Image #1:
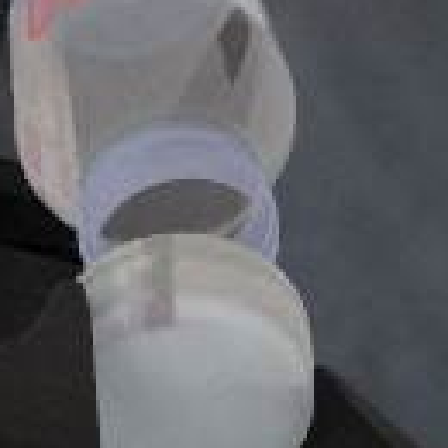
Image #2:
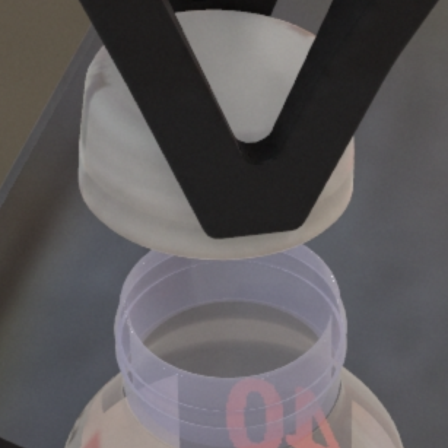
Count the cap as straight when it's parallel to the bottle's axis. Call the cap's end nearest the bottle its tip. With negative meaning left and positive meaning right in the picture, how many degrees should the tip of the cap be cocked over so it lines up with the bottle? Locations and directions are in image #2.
3°
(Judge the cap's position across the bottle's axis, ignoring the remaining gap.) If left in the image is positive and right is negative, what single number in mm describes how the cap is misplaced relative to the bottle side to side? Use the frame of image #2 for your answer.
+2 mm
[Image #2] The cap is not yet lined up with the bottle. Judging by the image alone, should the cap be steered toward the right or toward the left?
Toward the right
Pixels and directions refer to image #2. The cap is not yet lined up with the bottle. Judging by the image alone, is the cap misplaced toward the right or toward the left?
Toward the left
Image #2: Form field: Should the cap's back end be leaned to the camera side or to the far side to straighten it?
The back end should be leaned 10° to the camera side.
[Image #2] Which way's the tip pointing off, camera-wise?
Toward the camera.
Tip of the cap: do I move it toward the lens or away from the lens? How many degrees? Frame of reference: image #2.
Away from the lens, 10°
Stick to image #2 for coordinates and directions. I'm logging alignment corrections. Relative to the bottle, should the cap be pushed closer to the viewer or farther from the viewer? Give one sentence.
It should be pushed closer to the viewer.
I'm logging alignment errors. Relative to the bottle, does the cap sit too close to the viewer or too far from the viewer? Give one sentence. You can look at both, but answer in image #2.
It sits too far from the viewer.
